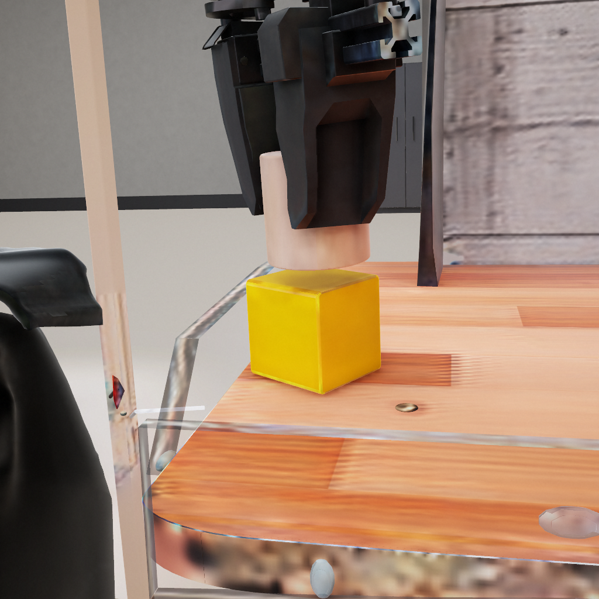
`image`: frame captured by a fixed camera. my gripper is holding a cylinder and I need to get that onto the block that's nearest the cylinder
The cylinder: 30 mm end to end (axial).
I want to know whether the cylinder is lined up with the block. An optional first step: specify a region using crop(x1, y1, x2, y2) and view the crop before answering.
crop(170, 170, 420, 420)
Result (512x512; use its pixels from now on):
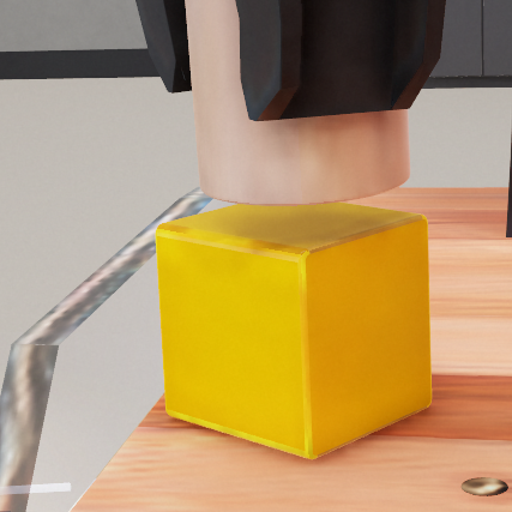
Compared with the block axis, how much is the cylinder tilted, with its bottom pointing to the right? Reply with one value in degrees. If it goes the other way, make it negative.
1
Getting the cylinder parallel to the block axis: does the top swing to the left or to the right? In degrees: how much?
Right, 1°
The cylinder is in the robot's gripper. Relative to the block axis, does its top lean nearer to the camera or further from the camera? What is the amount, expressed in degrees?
Nearer, 1°
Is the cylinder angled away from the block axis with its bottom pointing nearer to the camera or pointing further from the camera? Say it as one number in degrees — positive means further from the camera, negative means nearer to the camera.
1
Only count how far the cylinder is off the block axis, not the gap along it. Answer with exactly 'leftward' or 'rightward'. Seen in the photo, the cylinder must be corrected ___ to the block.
leftward
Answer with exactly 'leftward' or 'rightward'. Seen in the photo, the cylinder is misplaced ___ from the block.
rightward
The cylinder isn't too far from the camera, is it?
No, it isn't.
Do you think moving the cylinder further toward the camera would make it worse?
Yes
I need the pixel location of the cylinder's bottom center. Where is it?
(304, 182)
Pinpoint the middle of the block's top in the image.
(291, 218)
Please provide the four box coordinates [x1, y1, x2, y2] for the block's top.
[152, 191, 430, 251]
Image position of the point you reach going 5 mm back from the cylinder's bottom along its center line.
(302, 146)
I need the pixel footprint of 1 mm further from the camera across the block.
1.5
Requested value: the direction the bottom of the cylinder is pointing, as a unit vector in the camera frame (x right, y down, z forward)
[0.06, 0.96, 0.27]
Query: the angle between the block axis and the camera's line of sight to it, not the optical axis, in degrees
77°
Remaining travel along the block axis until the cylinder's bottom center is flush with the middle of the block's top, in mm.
7.0 mm
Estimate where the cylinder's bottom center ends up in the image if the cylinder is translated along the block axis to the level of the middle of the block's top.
(306, 232)
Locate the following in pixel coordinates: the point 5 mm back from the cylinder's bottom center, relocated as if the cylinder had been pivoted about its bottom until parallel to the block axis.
(303, 146)
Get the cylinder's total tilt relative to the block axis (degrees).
2°
